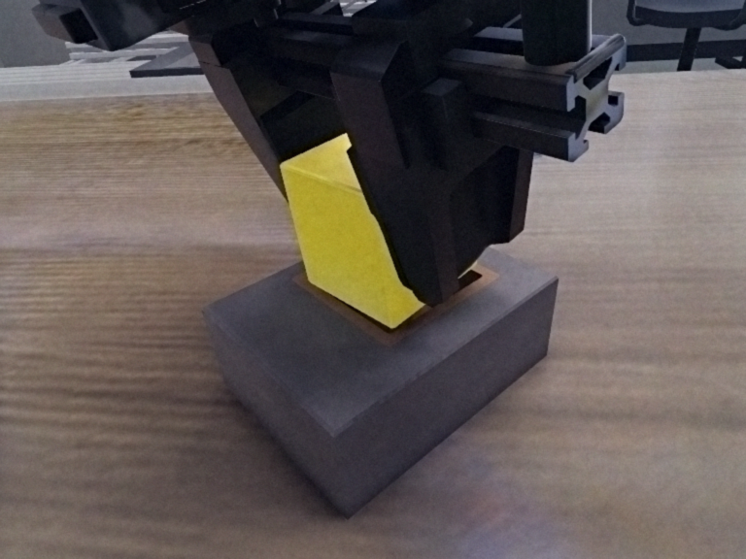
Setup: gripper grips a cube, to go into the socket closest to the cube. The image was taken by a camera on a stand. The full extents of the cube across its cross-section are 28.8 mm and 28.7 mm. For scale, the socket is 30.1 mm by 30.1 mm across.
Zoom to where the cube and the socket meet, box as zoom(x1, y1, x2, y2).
zoom(220, 150, 510, 440)
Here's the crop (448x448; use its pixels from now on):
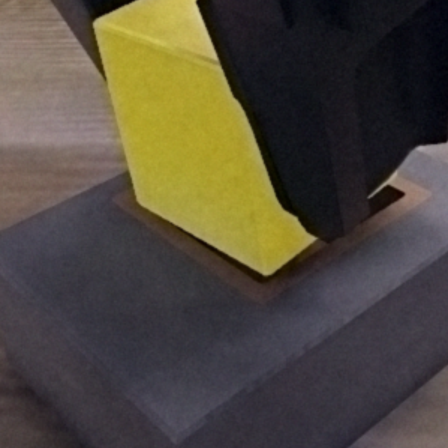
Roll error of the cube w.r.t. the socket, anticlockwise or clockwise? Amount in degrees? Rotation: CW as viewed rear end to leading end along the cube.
Anticlockwise, 3.3°
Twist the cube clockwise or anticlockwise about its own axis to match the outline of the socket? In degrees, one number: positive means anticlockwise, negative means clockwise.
-3.3
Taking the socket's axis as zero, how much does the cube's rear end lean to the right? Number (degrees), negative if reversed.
-3.6
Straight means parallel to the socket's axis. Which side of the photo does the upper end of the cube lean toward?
The left.
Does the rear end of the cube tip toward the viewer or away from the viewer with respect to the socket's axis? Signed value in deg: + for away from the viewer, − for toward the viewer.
-2.0
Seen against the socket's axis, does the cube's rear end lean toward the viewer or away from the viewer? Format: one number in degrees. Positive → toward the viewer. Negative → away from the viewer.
2.0
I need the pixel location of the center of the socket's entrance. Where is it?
(268, 196)
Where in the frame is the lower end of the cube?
(265, 191)
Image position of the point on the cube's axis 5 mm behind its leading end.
(262, 164)
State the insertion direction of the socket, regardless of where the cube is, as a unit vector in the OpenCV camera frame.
[0.07, 0.83, 0.56]
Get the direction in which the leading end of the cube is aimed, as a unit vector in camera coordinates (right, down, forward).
[0.13, 0.80, 0.58]
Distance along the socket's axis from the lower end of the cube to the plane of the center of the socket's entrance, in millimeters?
1.2 mm
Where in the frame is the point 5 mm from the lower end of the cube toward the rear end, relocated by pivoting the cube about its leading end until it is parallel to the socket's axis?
(264, 163)
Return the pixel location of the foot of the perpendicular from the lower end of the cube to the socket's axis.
(268, 189)
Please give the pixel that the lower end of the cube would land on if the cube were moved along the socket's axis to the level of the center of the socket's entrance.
(266, 198)
